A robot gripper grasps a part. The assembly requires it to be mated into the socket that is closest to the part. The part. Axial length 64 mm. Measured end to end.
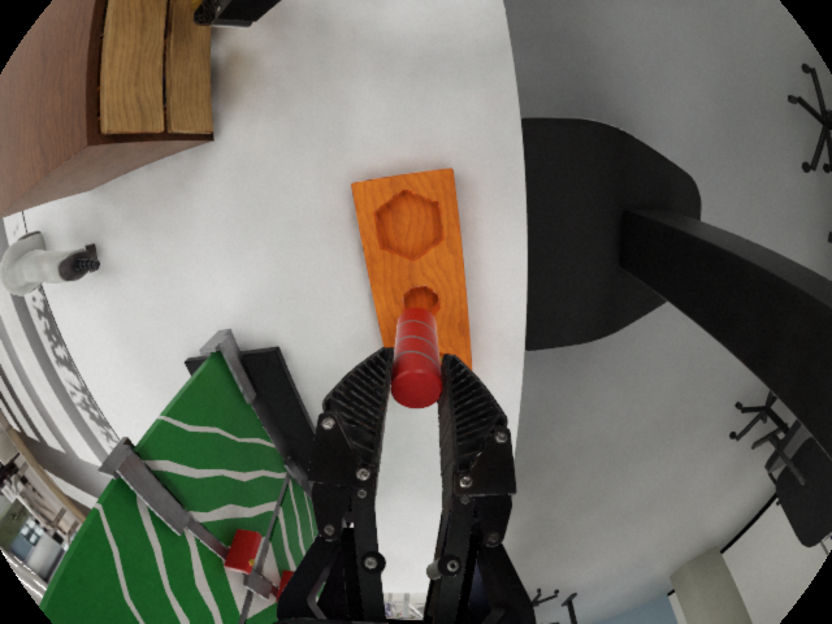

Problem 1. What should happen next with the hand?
Shift the part 3 mm to the right. Then guide it straight in.
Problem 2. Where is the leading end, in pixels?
(416, 324)
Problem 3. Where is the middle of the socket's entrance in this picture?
(421, 304)
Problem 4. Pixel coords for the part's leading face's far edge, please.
(416, 340)
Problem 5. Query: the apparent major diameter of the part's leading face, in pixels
39
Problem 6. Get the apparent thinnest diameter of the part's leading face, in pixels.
34
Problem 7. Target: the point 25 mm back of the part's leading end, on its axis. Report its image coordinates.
(416, 345)
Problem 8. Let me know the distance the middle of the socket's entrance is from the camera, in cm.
23.3 cm
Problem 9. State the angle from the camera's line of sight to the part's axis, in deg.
28.9
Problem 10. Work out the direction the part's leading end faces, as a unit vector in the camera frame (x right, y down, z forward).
[0.00, -0.45, 0.89]
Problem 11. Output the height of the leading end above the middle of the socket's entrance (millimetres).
31
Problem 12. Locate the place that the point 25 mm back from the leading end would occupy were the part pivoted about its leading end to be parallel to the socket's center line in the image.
(416, 344)
